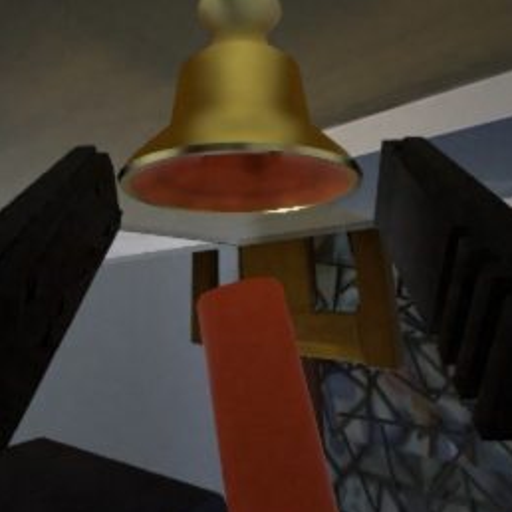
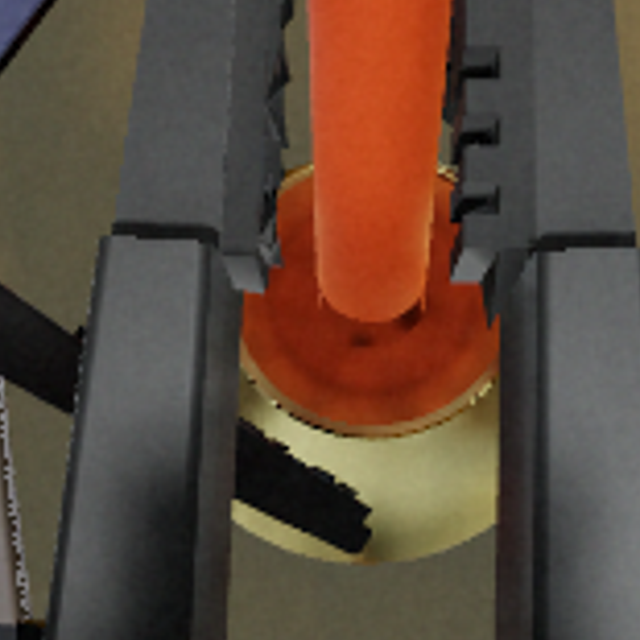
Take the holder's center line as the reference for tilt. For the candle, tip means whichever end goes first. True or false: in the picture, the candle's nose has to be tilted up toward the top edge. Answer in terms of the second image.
True
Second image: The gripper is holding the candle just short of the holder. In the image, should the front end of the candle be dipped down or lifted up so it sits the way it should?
up
